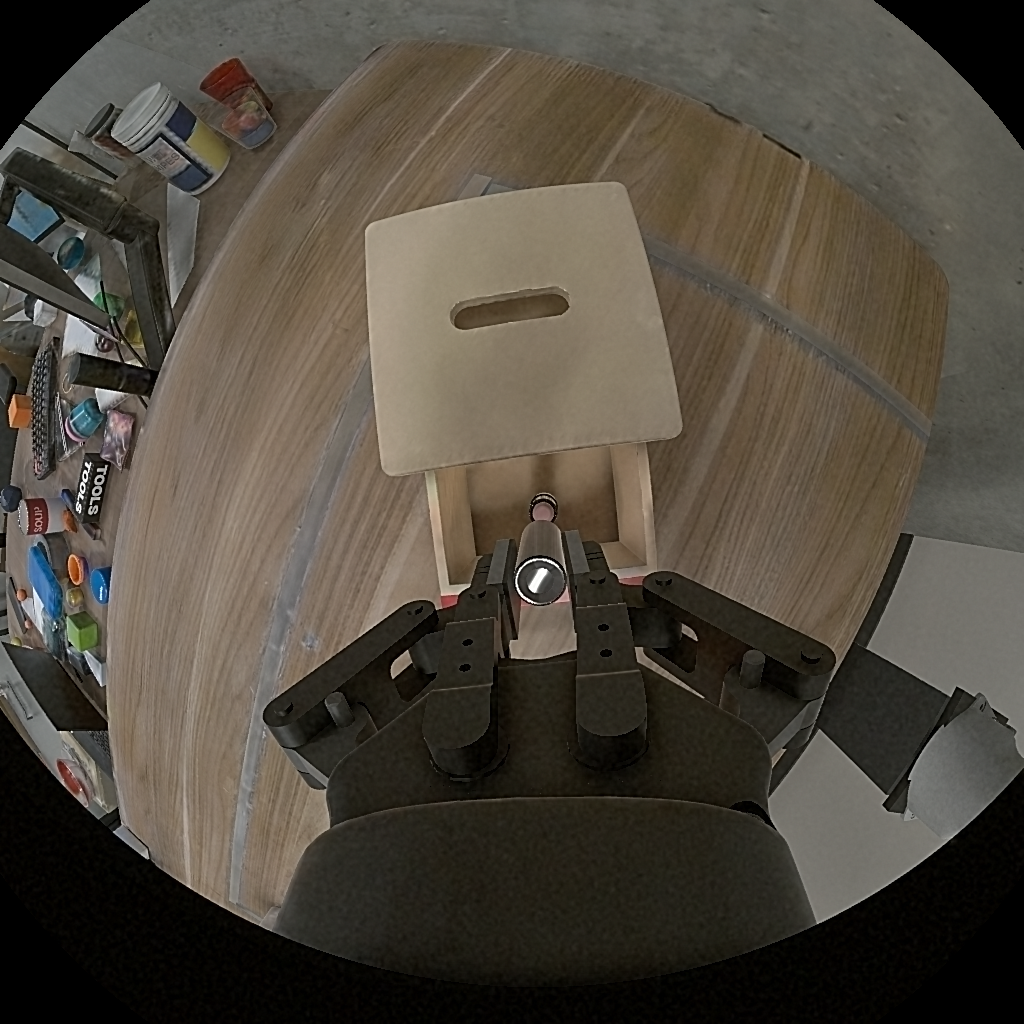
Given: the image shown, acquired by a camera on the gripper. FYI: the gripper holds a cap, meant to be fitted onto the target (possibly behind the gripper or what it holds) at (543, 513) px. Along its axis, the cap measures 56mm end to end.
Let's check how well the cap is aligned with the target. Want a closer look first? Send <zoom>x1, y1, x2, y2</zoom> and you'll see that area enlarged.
<zoom>490, 470, 590, 570</zoom>
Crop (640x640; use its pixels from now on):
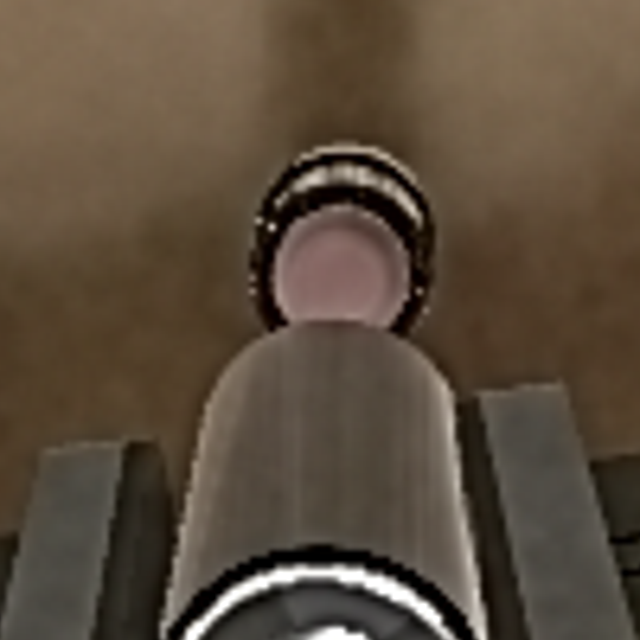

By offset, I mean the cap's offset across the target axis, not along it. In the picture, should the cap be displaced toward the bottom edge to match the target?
No

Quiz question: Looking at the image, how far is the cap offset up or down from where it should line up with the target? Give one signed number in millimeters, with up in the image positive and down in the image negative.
-10 mm

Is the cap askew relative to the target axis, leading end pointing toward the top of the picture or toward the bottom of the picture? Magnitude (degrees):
7.2° up
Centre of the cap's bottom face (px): (331, 445)
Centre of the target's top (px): (340, 279)
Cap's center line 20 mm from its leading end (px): (328, 523)
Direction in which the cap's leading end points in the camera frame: [0.07, -0.19, 0.98]
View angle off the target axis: 4.0°

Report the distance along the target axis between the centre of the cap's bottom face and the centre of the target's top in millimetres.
Can't tell exactly when looking along the axis: probably 23 to 47 mm. A look from the side would help.
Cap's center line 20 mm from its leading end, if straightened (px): (325, 484)
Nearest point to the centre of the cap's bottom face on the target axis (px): (332, 312)
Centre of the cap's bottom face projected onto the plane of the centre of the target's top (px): (339, 392)
